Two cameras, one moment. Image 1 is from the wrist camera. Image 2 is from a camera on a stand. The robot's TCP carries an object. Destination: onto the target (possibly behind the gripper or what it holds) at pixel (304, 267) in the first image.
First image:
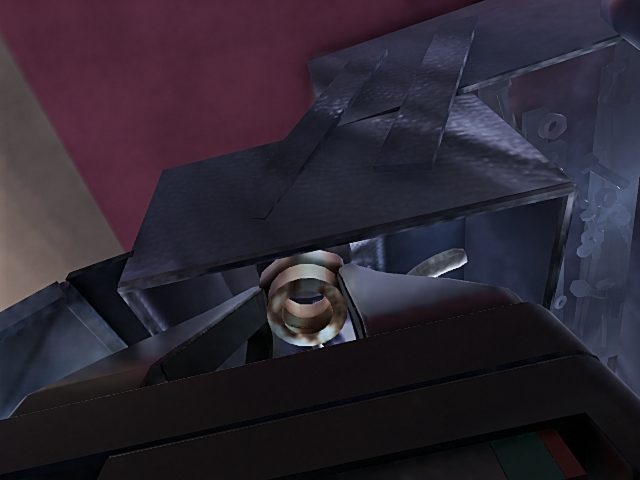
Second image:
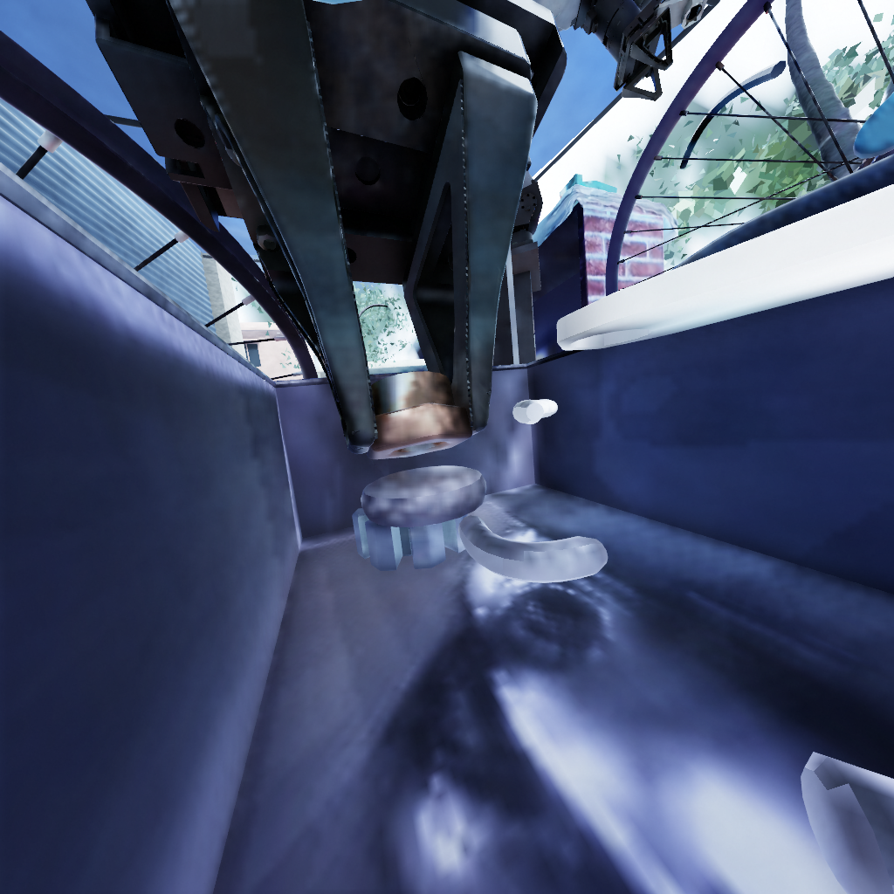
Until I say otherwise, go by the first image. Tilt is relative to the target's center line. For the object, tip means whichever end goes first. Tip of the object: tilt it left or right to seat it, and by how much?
Left by 2°
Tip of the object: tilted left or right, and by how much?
Right by 2°
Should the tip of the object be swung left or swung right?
It should be swung left.
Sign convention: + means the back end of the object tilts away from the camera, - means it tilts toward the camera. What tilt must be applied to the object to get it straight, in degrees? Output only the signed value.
+15
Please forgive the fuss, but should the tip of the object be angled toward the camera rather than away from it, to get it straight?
Yes
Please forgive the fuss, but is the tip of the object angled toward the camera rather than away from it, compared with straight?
No
